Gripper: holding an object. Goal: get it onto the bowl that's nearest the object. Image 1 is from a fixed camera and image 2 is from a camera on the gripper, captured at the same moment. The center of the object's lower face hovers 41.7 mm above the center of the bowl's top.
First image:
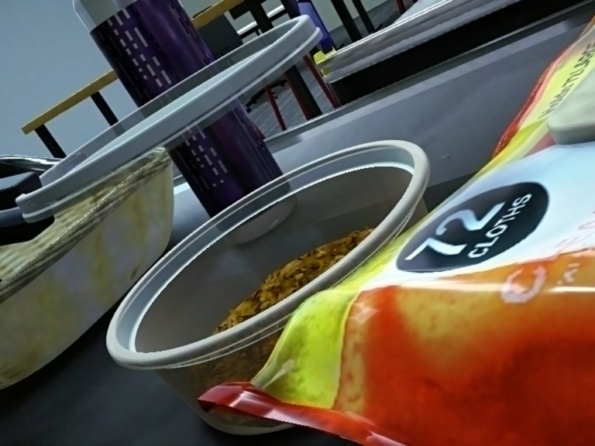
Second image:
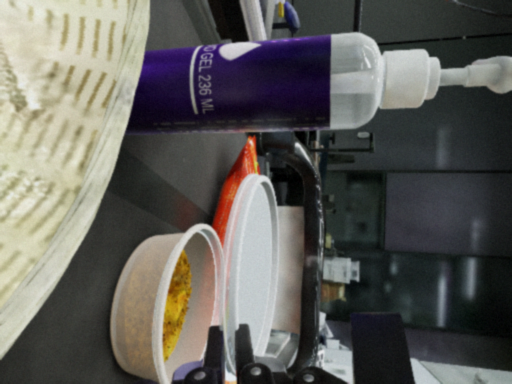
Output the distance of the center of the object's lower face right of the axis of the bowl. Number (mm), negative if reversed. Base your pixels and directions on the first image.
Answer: -3.5
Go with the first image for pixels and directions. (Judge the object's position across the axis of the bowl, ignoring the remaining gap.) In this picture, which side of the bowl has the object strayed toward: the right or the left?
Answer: It has strayed toward the left.
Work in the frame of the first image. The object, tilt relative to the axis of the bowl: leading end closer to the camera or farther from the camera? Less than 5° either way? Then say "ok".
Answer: ok
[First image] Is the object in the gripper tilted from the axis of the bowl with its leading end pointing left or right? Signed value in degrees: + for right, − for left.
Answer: 1
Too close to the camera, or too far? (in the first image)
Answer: Too far.
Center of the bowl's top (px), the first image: (259, 235)
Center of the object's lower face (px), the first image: (175, 122)
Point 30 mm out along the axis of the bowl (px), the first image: (210, 158)
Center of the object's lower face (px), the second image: (251, 268)
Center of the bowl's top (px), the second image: (200, 305)
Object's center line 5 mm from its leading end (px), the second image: (258, 269)
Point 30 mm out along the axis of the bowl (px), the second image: (240, 309)
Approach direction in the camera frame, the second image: [-0.97, -0.02, 0.22]
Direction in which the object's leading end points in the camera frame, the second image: [-0.97, -0.02, 0.23]
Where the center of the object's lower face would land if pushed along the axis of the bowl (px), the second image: (191, 264)
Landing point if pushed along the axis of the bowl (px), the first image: (235, 216)
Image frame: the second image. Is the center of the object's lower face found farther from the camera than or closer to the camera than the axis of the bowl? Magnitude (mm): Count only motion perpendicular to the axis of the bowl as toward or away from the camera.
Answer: 26.6 mm closer
